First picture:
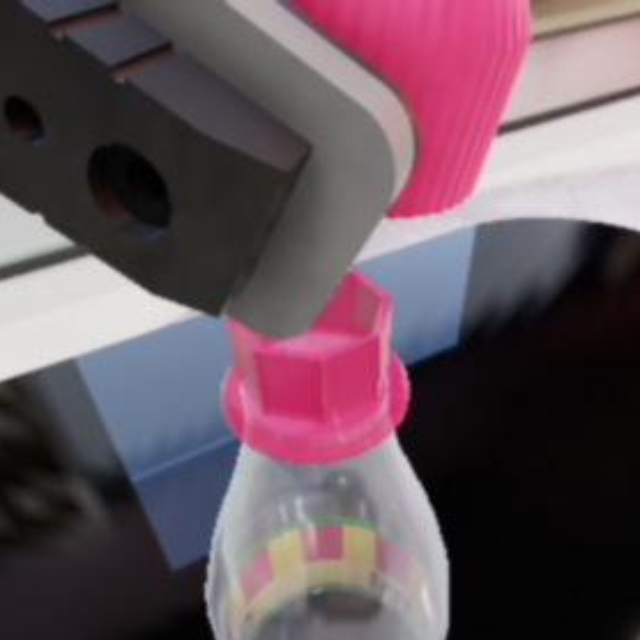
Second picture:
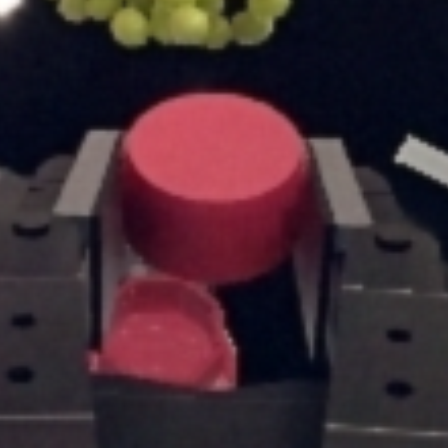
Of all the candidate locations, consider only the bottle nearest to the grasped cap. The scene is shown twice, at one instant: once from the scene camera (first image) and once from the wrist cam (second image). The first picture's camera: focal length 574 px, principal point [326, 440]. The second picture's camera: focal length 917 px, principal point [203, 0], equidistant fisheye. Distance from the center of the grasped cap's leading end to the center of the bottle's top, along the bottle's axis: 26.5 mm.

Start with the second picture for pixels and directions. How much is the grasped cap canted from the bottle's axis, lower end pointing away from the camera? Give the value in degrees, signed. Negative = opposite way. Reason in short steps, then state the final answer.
If it were straight, the grasped cap would be seen about 35° from end-on
It's seen about 47° from end-on
Its top leans 47 - 35 = 12° away from the camera, so its lower end points towards the camera
Answer: -12
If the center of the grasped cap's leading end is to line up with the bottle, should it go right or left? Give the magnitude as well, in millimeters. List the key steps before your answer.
Lower end at [211, 217], bottle at [161, 328]
Gap along the axis ≈ 26.5 mm
Pushed straight on, it lands at [200, 296]
Its miss has a component of 35.1 px right
Scale that way ≈ 5.36 px/mm
Offset = 35.1 / 5.36 = 6.5 mm
Answer: Left, 6.5 mm
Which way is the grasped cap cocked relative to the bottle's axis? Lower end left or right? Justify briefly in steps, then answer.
Lower end at [211, 217]
10 mm back along its center line: [213, 172]
If it were straight, that would be at [217, 181]
The difference has a component of 4.3 px left
At about 6.28 px/mm, that's 4.3 / 6.28 = 0.7 mm
Its top leans asin(0.7 / 10) = 4° that way, so its lower end points right
Answer: Right
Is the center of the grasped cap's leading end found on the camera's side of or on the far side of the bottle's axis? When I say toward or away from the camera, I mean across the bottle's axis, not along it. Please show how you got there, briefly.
The second picture: lower end at [211, 217], bottle at [161, 328]
The first picture: lower end at [335, 143], bottle at [309, 307]
Let g be the gap along the axis, d the offset away from the second picture's camera, and s the offset to the right in the second picture
s ≈ 6.6 mm
In the second picture it looks 19.2 mm out along the axis: 0.47 g + 0.88 d - 0.04 s = 19.2
In the first picture it looks 16.4 mm out along the axis: 0.82 g - 0.26 d - 0.51 s = 16.4
Solving: g = 26.6 mm, d = 7.9 mm
Answer: Far side
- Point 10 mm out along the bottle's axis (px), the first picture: [305, 245]
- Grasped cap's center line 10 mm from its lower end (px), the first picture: [355, 29]
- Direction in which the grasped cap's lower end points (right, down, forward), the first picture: [-0.17, 0.65, 0.74]
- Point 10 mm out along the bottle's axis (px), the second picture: [163, 301]
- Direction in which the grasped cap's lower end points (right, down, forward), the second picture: [-0.02, 0.87, 0.50]
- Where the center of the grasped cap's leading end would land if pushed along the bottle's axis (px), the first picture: [340, 344]
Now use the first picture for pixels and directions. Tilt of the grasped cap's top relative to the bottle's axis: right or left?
Right
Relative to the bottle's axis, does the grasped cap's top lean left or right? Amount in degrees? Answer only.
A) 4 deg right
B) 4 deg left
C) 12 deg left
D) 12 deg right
D
